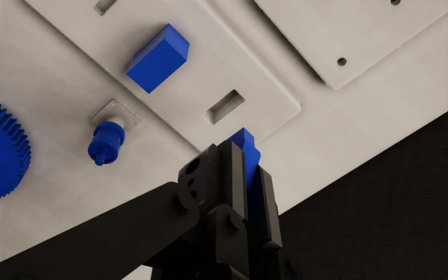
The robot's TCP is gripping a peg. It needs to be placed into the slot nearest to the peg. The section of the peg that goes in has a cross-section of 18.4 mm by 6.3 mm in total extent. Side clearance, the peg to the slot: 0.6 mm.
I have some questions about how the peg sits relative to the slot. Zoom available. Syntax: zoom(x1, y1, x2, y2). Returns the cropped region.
zoom(160, 50, 290, 180)
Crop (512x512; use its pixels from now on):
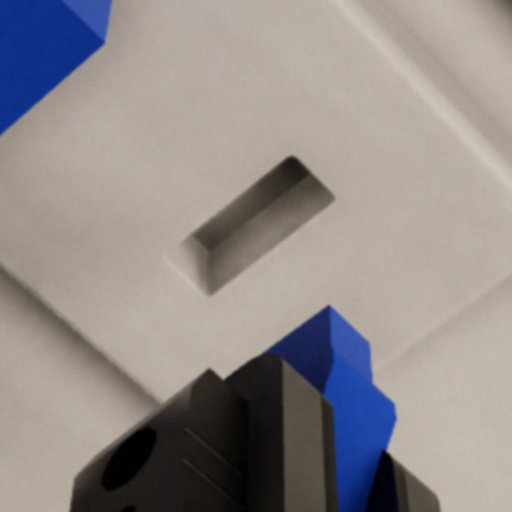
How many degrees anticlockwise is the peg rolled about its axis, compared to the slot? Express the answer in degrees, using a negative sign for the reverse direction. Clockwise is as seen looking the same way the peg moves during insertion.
0.0
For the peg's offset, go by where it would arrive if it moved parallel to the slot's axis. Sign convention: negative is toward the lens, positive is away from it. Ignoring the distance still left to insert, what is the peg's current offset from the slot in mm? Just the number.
2.0
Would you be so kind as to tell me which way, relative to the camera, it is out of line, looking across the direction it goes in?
Away from the camera
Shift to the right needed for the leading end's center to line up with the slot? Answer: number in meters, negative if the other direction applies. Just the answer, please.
-0.0032
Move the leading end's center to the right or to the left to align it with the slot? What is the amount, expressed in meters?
0.0032 m left
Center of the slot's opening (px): [249, 228]
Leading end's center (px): [280, 374]
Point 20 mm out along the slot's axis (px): [248, 327]
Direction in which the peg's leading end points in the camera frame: [0.01, -0.58, 0.81]
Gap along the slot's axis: 0.0256 m
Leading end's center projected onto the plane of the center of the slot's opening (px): [277, 243]
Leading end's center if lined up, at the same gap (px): [248, 358]
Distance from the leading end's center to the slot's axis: 0.0038 m
